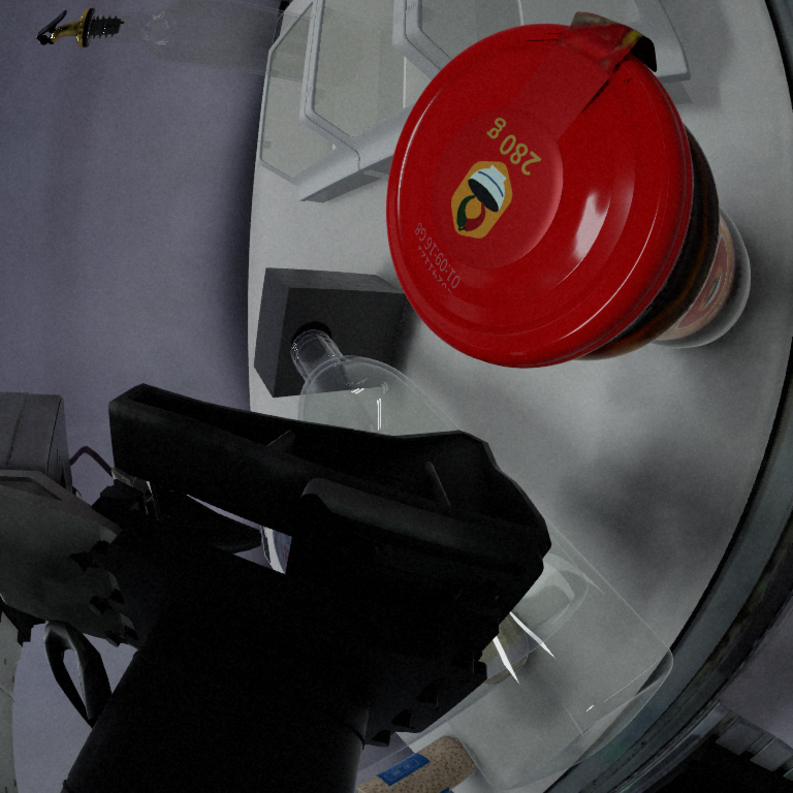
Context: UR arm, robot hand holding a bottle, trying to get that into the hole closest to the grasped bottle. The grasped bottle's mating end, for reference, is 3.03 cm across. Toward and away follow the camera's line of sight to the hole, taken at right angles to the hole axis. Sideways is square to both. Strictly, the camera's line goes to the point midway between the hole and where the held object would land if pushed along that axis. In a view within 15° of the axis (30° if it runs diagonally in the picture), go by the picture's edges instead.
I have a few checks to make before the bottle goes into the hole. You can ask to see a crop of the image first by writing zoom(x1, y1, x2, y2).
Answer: zoom(260, 300, 430, 470)
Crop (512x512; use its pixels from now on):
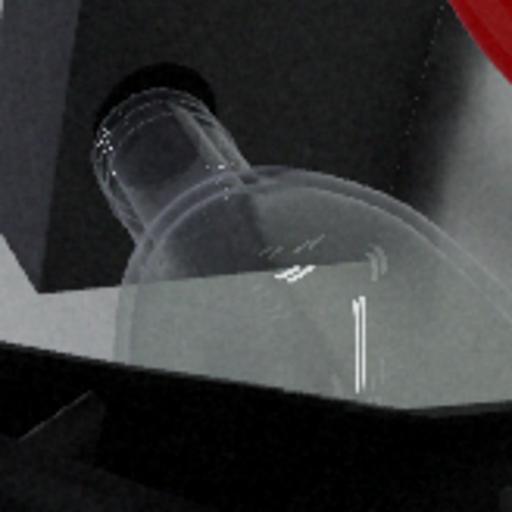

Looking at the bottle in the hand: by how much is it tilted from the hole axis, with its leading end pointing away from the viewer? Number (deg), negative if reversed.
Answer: 6

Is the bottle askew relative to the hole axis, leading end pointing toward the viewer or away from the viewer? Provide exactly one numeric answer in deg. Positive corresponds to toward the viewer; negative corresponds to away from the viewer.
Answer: -6

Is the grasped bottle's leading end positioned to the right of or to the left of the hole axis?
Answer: left

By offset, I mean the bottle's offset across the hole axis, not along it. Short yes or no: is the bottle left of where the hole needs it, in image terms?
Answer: Yes

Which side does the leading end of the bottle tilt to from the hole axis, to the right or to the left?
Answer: right

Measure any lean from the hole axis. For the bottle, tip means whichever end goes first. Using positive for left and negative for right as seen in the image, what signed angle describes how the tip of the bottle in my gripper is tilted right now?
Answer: -4°

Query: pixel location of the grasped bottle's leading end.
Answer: (153, 146)

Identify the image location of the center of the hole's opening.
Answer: (156, 125)

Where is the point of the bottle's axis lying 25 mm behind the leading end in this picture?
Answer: (186, 195)

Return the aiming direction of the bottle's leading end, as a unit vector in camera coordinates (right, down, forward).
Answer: [-0.45, -0.51, 0.73]

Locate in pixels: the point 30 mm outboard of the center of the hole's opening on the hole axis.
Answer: (211, 184)

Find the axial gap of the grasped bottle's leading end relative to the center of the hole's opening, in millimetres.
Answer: 6 mm

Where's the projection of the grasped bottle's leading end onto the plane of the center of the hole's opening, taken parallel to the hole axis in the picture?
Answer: (143, 135)

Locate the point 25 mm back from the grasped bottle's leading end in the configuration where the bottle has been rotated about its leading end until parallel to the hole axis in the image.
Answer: (199, 196)
